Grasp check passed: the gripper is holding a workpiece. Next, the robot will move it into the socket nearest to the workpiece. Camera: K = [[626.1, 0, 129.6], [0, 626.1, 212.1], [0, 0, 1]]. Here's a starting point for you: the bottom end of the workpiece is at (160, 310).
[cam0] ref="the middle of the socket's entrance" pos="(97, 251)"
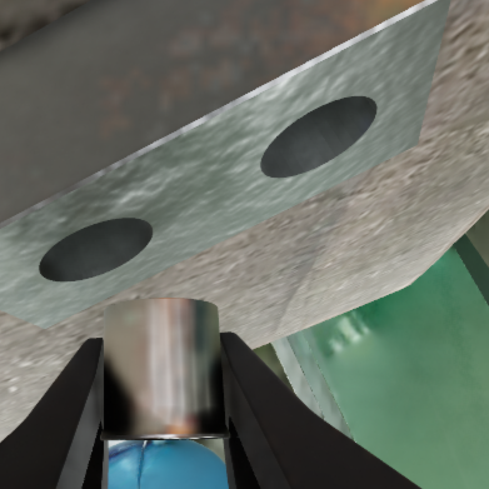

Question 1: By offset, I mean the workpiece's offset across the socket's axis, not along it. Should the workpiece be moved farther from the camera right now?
No
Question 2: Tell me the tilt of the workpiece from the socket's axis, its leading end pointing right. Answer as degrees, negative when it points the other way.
21
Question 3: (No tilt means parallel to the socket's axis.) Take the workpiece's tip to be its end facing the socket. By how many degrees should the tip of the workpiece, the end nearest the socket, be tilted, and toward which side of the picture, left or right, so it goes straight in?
21° to the left
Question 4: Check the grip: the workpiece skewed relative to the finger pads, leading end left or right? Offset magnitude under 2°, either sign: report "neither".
neither
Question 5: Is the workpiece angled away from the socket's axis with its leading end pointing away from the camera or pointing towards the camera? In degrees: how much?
Towards, 5°
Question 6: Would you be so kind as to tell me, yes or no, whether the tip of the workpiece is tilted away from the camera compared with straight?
No
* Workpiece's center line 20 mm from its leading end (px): (165, 436)
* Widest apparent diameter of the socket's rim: 121 px
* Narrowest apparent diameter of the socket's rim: 50 px
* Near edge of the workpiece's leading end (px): (155, 297)
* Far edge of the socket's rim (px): (107, 272)
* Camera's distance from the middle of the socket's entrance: 11.0 cm
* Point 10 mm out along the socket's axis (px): (116, 302)
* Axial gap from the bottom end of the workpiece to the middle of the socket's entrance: 13.7 mm
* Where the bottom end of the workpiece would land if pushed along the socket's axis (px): (131, 241)
